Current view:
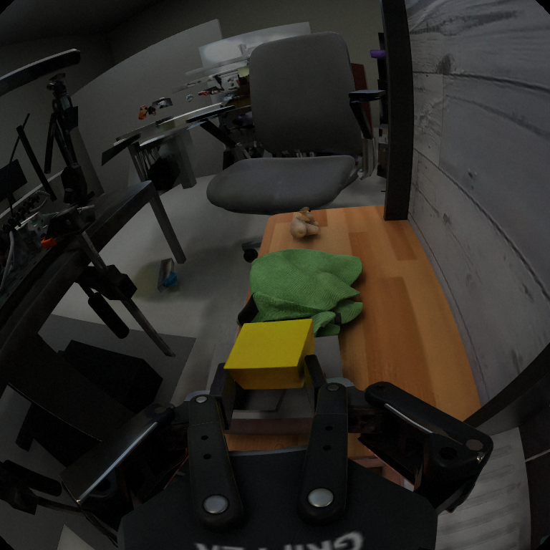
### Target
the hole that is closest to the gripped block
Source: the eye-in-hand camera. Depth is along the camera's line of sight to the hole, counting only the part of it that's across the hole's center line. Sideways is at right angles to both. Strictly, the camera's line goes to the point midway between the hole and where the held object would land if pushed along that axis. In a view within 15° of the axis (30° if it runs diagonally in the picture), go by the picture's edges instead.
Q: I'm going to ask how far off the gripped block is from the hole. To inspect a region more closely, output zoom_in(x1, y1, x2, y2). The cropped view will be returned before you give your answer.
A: zoom_in(170, 280, 370, 480)
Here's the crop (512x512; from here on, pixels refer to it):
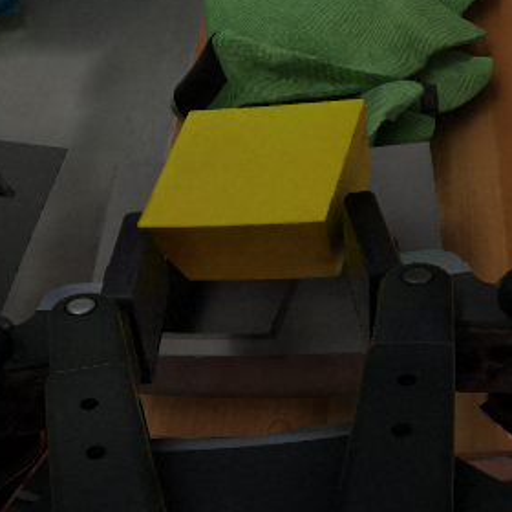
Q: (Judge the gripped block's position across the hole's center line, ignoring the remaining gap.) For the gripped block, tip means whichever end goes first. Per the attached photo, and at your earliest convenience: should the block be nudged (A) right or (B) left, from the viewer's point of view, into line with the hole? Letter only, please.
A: B
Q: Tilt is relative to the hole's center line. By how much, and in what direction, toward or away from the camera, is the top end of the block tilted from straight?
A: 9° toward the camera
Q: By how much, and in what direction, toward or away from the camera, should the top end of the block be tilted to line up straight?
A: 9° away from the camera
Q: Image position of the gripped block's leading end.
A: [280, 229]
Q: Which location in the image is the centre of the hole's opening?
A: [218, 286]
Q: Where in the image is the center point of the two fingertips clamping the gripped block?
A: [252, 237]
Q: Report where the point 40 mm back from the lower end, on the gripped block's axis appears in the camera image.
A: [251, 166]
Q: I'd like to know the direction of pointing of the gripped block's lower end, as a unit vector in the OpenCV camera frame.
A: [0.17, 0.63, 0.75]
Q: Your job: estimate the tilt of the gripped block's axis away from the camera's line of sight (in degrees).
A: 21 degrees
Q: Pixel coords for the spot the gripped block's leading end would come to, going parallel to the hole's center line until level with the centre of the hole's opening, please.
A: [294, 263]
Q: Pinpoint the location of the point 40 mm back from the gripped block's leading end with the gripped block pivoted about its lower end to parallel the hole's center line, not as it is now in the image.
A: [247, 141]
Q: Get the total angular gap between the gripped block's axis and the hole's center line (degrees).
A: 9 degrees
